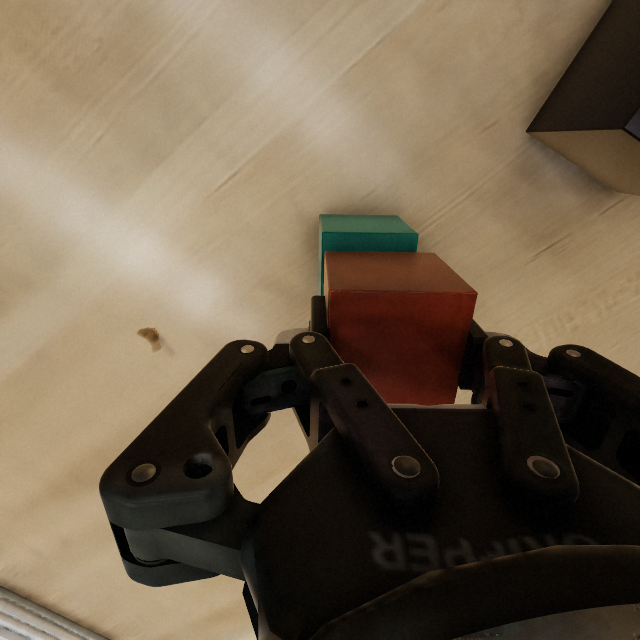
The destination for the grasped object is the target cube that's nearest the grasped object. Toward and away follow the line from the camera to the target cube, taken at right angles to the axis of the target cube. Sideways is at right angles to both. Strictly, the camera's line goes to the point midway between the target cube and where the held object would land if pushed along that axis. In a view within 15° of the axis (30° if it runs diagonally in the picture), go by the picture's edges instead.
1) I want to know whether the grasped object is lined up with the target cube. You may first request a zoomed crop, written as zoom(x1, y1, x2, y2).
zoom(250, 180, 490, 420)
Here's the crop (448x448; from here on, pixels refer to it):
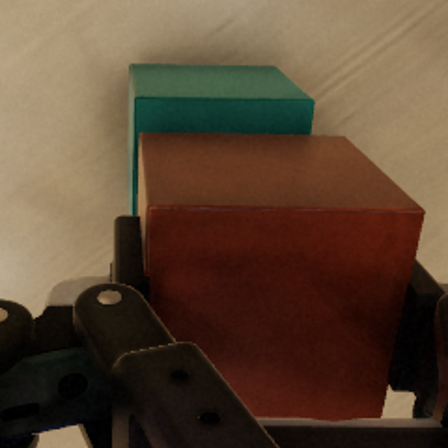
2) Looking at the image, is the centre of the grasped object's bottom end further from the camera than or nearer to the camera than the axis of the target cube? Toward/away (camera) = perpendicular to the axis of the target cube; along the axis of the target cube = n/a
further
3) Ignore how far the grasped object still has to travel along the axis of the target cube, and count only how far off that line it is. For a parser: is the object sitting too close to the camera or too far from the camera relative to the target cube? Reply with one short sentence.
It is too far from the camera.
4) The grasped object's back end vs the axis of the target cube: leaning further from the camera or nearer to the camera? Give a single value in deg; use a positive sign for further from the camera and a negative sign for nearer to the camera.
0
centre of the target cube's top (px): (219, 185)
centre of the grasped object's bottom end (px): (234, 229)
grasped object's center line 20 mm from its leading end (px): (246, 263)
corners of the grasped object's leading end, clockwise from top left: (139, 131), (346, 134), (318, 315), (134, 313)
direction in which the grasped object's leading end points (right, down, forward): [-0.01, -0.43, 0.90]
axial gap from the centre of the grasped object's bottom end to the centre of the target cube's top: 5.8 mm
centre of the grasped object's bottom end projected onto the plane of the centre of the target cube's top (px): (231, 220)
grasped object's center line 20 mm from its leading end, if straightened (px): (247, 263)
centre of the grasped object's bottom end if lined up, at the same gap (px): (222, 193)
